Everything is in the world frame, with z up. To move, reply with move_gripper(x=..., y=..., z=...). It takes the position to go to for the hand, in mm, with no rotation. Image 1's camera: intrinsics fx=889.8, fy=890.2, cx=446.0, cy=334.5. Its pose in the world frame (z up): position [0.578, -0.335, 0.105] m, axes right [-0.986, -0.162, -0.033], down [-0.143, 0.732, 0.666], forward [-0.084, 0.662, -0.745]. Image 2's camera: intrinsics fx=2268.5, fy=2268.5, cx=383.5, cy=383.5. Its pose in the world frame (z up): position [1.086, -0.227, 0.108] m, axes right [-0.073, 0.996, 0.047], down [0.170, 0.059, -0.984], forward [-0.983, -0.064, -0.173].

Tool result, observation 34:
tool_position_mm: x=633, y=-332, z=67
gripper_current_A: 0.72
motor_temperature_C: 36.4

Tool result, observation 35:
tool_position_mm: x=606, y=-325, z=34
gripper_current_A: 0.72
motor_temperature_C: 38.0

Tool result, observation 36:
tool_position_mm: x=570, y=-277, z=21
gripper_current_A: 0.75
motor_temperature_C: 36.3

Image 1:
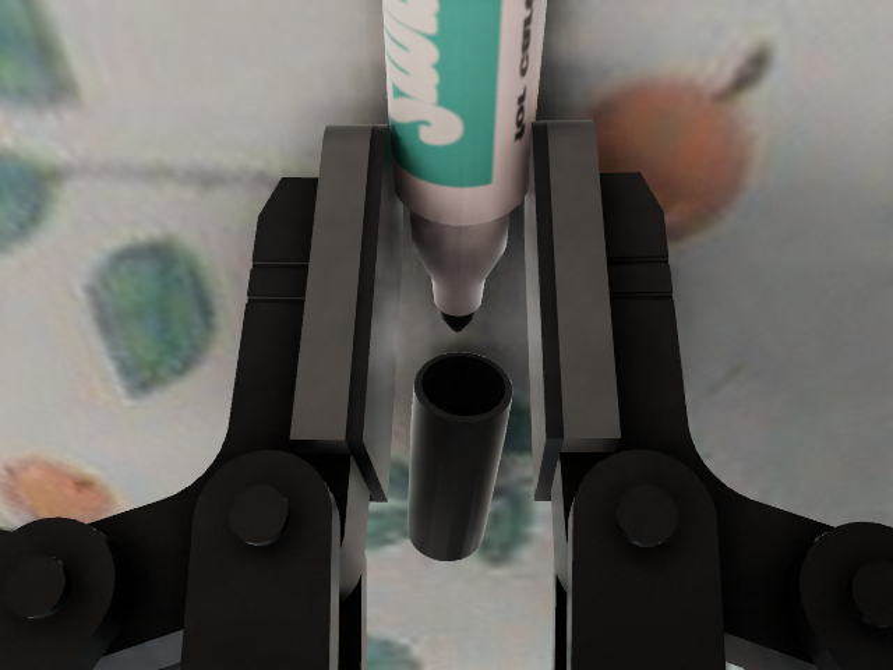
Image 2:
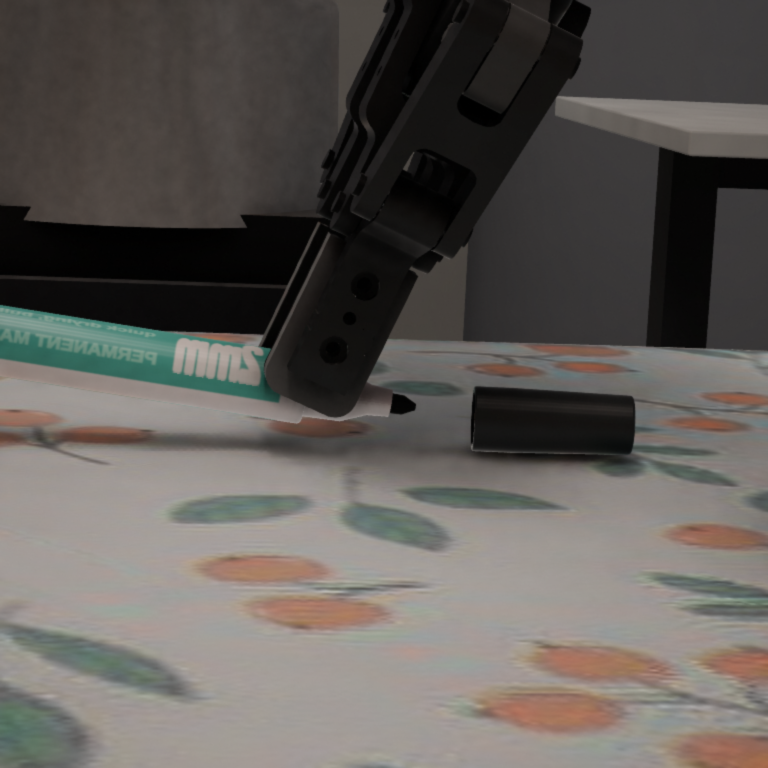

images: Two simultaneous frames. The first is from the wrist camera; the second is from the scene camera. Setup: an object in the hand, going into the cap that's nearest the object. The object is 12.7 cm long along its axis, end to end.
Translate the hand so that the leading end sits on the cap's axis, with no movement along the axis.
move_gripper(x=568, y=-277, z=18)

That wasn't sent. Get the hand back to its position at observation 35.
move_gripper(x=606, y=-325, z=34)

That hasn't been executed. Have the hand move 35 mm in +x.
move_gripper(x=605, y=-277, z=21)
